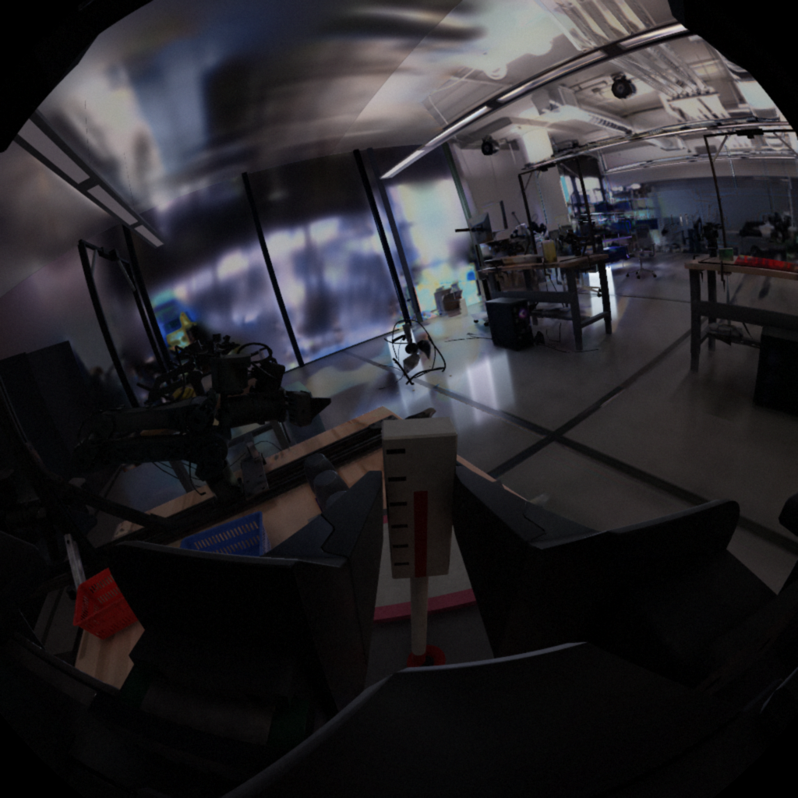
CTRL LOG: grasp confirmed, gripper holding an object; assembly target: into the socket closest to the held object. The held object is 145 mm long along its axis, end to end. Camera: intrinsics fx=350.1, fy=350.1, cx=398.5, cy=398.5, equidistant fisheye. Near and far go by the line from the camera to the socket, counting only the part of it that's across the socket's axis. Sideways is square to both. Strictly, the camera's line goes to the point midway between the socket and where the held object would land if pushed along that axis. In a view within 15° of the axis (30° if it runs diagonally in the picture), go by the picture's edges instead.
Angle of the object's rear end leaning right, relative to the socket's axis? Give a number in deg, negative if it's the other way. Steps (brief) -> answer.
Leading end at [418, 662]
50 mm back along its center line: [419, 618]
If it were straight, that would be at [393, 621]
The difference has a component of 23.5 px right
At about 2.27 px/mm, that's 23.5 / 2.27 = 10.4 mm
Its rear end leans asin(10.4 / 50) = 12° that way, so its leading end points left
Answer: 12
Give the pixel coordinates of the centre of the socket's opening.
[426, 661]
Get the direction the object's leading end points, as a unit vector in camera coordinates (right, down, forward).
[0.04, 0.92, 0.38]
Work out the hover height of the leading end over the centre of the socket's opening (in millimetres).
6.8
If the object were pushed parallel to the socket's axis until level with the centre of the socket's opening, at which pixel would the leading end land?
[421, 666]
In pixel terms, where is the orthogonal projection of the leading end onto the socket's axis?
[423, 656]
